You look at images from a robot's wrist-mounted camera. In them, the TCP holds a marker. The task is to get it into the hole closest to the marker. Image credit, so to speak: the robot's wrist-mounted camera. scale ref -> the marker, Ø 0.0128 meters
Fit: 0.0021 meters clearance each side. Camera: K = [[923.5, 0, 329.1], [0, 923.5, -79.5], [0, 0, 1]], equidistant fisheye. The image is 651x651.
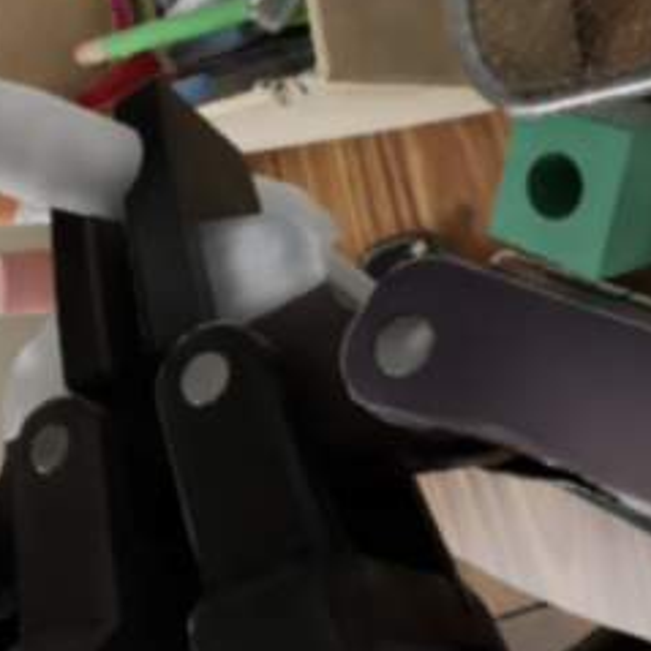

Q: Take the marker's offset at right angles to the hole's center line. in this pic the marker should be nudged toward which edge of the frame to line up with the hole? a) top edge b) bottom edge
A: a
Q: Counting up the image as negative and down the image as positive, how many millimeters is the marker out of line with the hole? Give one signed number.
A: +5 mm
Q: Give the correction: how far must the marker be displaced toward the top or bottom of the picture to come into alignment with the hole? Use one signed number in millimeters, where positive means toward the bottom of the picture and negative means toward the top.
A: -5 mm
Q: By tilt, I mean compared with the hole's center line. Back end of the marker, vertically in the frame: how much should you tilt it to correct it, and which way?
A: 8°, down
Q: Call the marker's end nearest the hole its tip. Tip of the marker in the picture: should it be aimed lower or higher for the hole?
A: higher
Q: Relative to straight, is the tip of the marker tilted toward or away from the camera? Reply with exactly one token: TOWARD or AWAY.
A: AWAY
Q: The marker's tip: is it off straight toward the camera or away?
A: Away, by 29°.
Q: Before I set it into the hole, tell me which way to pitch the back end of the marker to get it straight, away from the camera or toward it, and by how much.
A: Away from the camera by 29°
